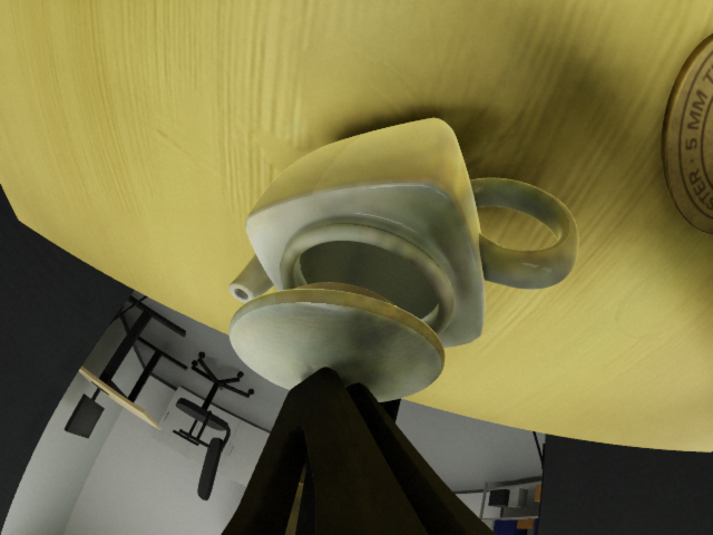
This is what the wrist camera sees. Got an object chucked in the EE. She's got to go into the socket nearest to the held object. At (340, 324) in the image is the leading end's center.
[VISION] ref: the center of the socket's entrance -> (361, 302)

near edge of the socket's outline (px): (381, 249)
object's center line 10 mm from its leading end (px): (335, 356)
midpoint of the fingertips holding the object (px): (327, 386)
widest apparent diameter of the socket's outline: 156 px
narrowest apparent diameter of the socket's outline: 96 px
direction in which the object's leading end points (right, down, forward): [0.11, -0.73, 0.67]
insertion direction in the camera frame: [0.27, -0.69, 0.67]
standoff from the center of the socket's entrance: 3.7 mm
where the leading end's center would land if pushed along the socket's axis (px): (344, 313)
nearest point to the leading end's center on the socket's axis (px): (357, 313)
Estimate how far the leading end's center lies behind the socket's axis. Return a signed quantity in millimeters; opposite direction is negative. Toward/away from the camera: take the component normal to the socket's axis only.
7.6
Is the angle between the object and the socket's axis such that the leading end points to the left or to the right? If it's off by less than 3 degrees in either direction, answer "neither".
left
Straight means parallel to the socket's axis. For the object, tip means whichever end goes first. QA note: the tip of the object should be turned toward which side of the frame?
Right
